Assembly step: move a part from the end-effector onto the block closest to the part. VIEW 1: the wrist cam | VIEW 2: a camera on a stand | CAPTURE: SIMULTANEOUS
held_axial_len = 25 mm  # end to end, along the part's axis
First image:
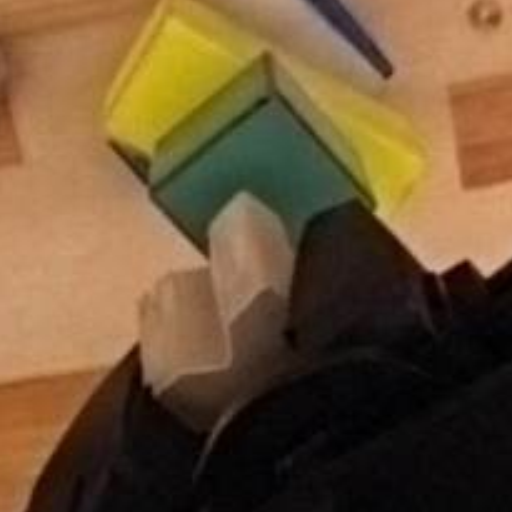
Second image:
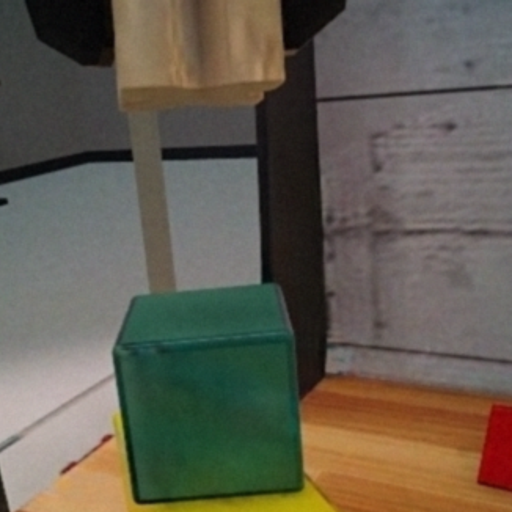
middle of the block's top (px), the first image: (263,202)
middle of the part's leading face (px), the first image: (249,291)
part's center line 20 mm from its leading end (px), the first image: (268,371)
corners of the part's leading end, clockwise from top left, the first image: (242,187), (366,276), (256,384), (131,304)
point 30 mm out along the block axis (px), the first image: (271,272)
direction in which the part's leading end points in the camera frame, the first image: [-0.10, -0.38, 0.92]
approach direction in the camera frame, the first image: [0.00, -0.24, 0.97]
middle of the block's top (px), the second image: (203,310)
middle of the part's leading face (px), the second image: (196,98)
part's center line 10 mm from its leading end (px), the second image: (191,34)
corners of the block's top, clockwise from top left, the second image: (130,293), (280,280), (294,331), (109,348)
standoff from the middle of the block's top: 37 mm
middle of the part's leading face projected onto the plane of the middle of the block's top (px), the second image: (218,313)
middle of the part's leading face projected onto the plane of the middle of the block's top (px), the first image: (243,203)
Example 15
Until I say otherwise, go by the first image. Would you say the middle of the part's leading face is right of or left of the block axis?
left
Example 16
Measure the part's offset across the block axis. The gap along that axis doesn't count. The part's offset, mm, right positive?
-3 mm
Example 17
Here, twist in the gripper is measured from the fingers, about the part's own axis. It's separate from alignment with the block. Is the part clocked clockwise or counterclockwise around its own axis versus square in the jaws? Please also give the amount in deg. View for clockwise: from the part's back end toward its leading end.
counterclockwise, 9 degrees
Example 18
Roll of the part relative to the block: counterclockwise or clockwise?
counterclockwise
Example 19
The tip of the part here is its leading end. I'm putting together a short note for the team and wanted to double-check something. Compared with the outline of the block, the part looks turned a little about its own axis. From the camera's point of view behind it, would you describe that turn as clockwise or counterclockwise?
Counterclockwise
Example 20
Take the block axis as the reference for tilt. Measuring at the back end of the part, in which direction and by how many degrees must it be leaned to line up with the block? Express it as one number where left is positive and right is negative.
+5°
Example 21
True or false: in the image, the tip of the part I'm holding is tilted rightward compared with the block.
False
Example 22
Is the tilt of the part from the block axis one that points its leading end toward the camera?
yes
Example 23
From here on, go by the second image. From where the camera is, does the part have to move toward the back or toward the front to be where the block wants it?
back
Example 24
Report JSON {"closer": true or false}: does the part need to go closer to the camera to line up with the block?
{"closer": false}
